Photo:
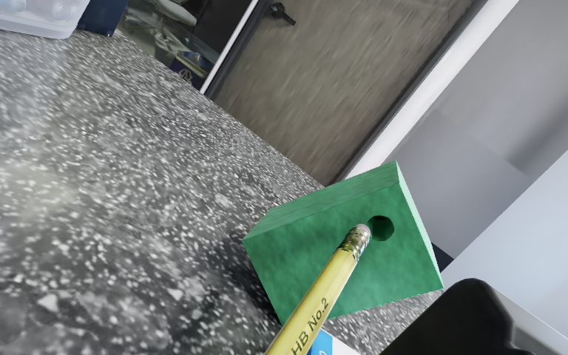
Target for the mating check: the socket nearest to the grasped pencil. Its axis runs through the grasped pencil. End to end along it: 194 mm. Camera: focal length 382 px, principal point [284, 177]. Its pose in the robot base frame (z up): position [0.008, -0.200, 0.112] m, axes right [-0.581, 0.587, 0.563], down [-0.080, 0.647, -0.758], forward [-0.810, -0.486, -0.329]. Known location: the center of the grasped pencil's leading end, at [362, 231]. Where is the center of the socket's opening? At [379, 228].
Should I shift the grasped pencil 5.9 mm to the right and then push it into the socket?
Not yet. Tilt the grasped pencil's rear end 11° to the right and 6° toward the viewer, pivoting on its leading end. Then make that move, and guide it straight in.

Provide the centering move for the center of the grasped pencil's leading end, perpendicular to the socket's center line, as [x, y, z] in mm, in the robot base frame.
[-2.2, 4.2, 3.4]

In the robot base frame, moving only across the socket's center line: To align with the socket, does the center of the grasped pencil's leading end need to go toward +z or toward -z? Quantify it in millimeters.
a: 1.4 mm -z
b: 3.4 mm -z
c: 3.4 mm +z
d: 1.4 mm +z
c

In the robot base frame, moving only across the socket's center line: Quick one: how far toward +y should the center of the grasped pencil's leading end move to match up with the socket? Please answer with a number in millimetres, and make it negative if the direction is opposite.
4.2

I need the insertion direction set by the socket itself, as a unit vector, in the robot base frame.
[-0.89, -0.46, 0.00]

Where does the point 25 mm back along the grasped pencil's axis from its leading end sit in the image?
[339, 267]

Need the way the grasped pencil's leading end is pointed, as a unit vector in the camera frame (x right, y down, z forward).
[0.44, -0.30, 0.85]

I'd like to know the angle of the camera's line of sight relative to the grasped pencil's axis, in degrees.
30

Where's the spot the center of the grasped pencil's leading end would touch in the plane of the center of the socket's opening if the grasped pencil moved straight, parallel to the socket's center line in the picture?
[362, 226]
